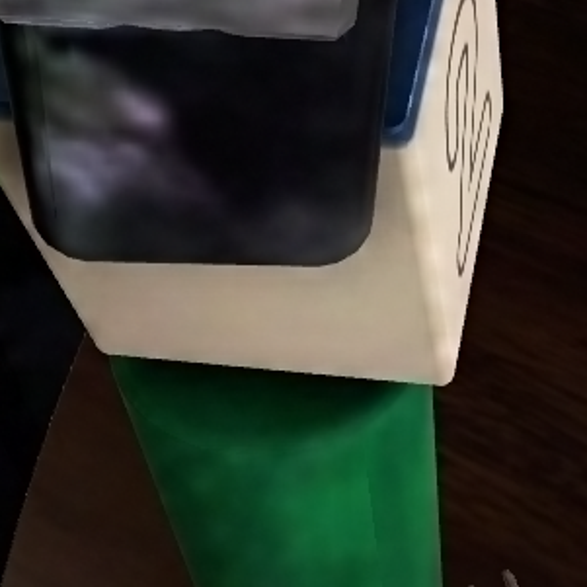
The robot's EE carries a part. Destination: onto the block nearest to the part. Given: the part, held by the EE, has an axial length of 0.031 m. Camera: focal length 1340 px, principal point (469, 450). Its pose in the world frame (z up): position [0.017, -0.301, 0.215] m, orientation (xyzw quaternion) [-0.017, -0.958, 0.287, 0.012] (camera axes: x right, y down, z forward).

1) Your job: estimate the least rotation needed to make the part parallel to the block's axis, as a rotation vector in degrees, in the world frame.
[5, -5, 0]

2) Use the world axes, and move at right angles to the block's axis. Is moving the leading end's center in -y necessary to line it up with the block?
no

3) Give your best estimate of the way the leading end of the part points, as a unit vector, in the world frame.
[-0.09, -0.09, -0.99]

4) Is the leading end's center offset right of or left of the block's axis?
right

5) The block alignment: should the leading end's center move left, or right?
left

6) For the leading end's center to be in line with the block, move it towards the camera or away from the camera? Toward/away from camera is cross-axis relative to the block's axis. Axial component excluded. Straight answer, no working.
towards

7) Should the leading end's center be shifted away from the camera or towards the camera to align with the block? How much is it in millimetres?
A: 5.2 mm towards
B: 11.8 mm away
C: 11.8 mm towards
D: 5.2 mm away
A

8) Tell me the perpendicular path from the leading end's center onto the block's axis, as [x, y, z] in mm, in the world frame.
[4.0, 5.8, 0.0]

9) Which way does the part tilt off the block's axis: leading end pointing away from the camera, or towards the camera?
away

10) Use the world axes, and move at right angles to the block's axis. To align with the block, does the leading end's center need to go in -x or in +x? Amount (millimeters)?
4.0 mm +x

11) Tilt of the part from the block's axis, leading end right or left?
right

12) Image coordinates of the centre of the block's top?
(268, 314)

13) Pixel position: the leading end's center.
(309, 226)

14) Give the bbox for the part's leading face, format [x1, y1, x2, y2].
[97, 84, 505, 391]

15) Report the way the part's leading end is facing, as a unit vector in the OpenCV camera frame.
[0.08, 0.46, 0.88]

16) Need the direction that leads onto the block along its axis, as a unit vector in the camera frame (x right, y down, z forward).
[-0.01, 0.55, 0.84]

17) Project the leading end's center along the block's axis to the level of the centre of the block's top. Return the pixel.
(314, 263)

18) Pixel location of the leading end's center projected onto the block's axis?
(261, 277)
